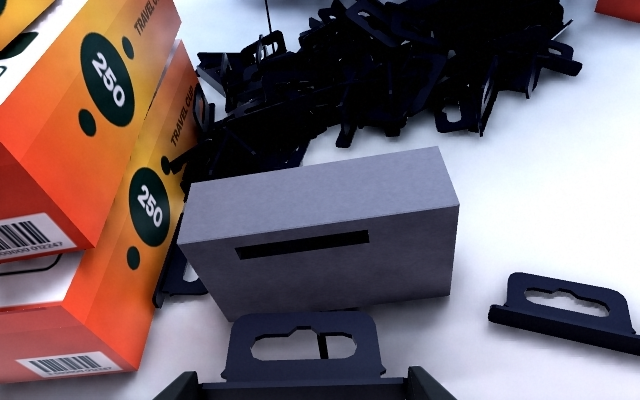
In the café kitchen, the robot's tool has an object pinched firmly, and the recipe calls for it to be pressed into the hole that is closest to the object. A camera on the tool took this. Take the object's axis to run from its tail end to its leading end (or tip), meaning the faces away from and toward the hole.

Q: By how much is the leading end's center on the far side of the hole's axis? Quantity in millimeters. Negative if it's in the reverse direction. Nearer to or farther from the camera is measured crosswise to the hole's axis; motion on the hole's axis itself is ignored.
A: -3
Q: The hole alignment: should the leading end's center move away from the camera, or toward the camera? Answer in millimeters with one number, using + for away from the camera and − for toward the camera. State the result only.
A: 3
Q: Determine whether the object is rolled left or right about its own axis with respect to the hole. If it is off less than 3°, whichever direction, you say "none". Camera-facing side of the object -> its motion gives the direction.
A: right
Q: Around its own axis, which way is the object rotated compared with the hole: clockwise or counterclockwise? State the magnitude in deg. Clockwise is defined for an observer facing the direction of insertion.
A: clockwise, 10°
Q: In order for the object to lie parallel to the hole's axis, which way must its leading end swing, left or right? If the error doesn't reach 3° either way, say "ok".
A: ok
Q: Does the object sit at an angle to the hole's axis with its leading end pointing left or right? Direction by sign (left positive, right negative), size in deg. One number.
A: -1
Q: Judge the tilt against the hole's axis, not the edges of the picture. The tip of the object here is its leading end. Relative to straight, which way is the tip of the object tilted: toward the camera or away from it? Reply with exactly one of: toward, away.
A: away
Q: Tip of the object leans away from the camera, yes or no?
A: Yes
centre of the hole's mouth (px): [302, 245]
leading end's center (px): [303, 314]
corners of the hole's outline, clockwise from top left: [234, 247], [367, 229], [369, 242], [240, 259]
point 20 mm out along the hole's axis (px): [302, 295]
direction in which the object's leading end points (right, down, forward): [-0.03, -0.63, 0.78]
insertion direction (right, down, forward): [-0.04, -0.72, 0.70]
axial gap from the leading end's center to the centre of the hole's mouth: 28 mm
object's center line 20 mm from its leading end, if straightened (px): [305, 383]
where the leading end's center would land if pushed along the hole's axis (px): [302, 239]
